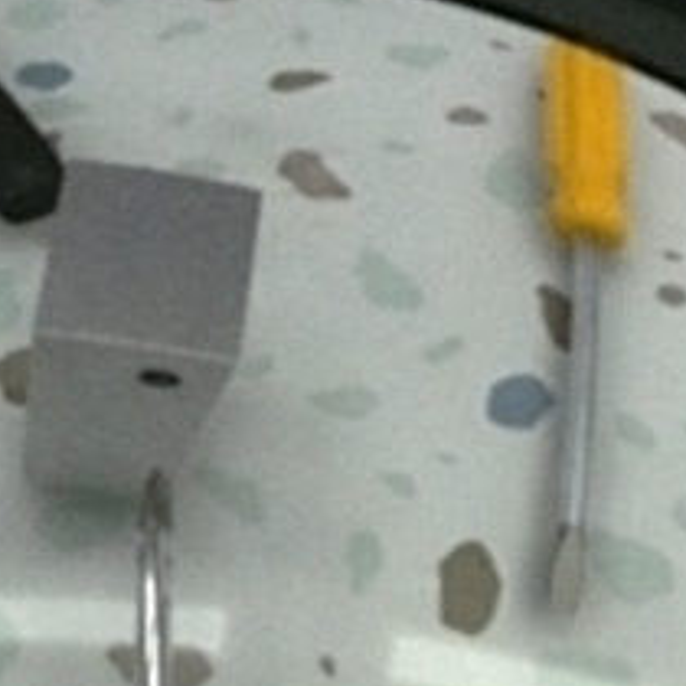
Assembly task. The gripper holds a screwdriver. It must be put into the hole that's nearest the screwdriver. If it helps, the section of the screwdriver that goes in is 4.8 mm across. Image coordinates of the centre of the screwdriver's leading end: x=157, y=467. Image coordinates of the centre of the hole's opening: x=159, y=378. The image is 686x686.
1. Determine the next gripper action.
Tilt the screwdriver's back end 6° to the left, pivoting on its leading end. Shift the screwdriver 1 mm to the left and 4 mm further from the camera. Then guide it straight in.
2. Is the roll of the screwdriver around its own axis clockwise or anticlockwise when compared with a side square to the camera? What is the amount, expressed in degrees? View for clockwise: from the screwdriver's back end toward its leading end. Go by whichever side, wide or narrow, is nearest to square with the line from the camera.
Hard to tell from this view: somewhere between 26° clockwise and 17° anticlockwise. A closer look or another angle would help.
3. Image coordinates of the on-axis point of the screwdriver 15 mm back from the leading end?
x=155, y=564
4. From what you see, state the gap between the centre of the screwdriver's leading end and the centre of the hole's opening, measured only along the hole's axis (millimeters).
17
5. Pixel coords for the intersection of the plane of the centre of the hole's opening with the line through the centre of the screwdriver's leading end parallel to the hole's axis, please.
x=171, y=368
